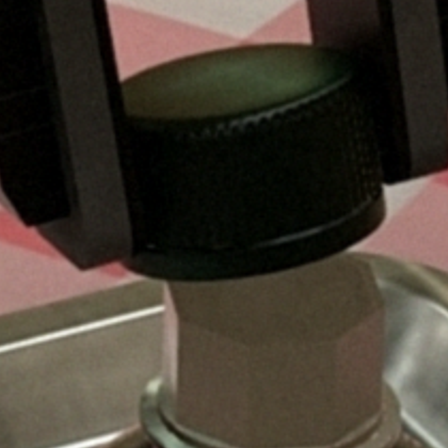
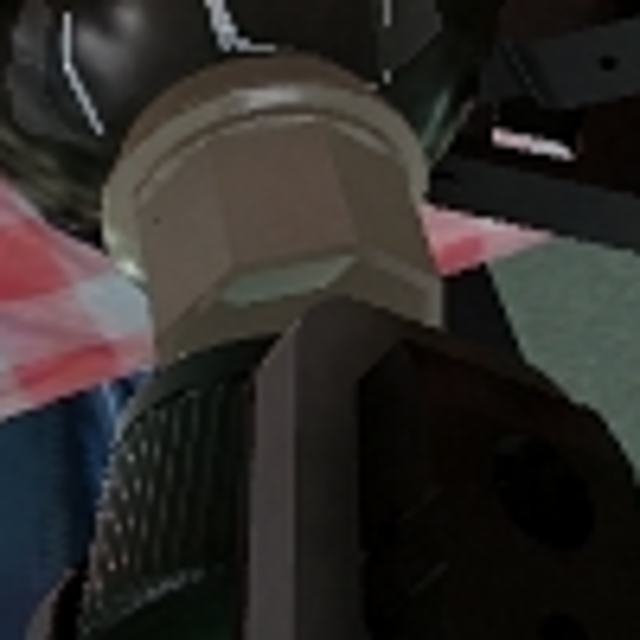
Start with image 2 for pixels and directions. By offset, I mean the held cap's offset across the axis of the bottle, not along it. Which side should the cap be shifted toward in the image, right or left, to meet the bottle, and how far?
Right, 1.3 mm
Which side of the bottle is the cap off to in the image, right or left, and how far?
Left, 1.3 mm
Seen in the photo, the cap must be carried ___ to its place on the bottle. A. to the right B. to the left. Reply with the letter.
A
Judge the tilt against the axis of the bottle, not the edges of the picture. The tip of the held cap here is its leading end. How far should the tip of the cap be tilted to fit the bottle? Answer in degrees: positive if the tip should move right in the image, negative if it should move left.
-15°
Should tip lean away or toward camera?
toward
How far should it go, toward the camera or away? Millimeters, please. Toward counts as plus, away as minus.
+3.0 mm
